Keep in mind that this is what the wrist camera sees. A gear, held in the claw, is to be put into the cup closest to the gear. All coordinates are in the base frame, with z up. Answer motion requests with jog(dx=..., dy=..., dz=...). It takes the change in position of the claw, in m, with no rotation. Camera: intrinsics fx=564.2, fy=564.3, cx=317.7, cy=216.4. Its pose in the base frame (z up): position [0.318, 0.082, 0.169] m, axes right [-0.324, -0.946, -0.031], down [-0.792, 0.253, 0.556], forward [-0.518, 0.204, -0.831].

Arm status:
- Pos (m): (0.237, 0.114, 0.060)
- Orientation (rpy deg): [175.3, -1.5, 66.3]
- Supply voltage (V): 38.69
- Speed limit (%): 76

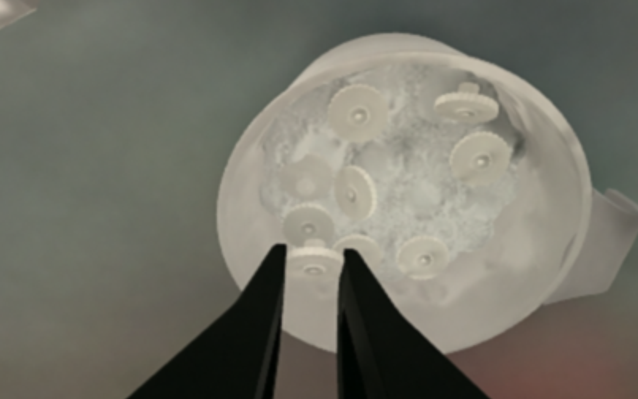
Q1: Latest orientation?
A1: [175.3, -1.5, 66.3]
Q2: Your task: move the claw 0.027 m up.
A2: jog(dx=0.000, dy=0.000, dz=0.027)
